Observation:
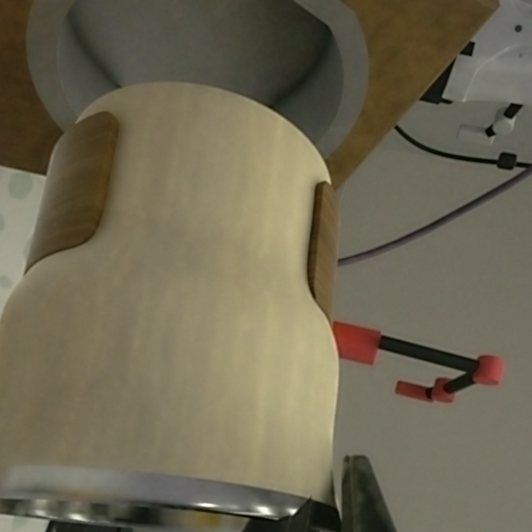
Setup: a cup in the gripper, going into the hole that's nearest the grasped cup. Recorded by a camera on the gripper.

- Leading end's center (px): [205, 183]
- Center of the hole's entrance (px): [206, 94]
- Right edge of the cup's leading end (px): [329, 202]
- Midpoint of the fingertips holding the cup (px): [323, 445]
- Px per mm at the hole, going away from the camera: 3.1
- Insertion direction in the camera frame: [-0.07, -0.96, 0.29]
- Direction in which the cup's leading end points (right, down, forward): [0.07, -0.95, 0.31]
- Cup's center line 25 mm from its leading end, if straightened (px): [207, 271]
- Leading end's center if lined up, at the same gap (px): [208, 170]
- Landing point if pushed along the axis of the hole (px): [203, 108]
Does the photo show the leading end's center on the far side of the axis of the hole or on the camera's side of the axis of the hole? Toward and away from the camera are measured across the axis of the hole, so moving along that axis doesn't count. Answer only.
Far side
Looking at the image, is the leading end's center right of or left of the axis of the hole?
Left
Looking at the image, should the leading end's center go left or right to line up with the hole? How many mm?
1 mm right
